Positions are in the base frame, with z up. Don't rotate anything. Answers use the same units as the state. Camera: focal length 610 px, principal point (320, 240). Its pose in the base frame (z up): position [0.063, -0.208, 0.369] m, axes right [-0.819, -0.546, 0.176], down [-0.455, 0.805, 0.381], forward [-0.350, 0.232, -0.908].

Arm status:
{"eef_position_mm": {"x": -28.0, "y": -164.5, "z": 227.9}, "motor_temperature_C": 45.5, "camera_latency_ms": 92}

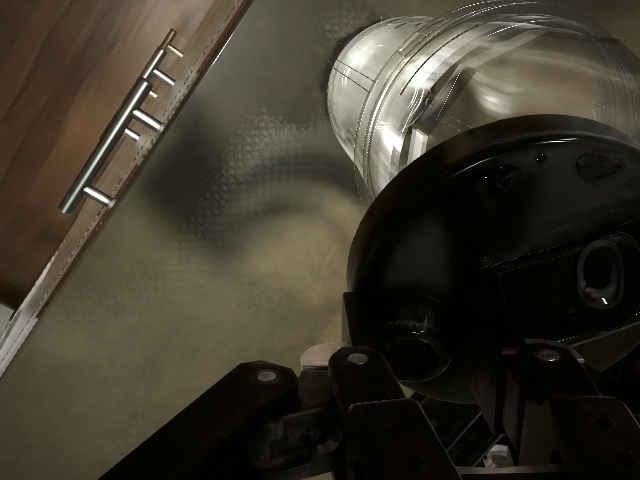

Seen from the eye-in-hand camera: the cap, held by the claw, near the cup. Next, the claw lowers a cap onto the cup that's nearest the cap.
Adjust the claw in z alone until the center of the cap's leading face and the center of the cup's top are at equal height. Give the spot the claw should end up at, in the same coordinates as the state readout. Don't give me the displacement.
{"x": -28.0, "y": -164.5, "z": 213.5}
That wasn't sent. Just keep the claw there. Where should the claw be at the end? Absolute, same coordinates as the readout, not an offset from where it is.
{"x": -28.0, "y": -164.5, "z": 227.9}
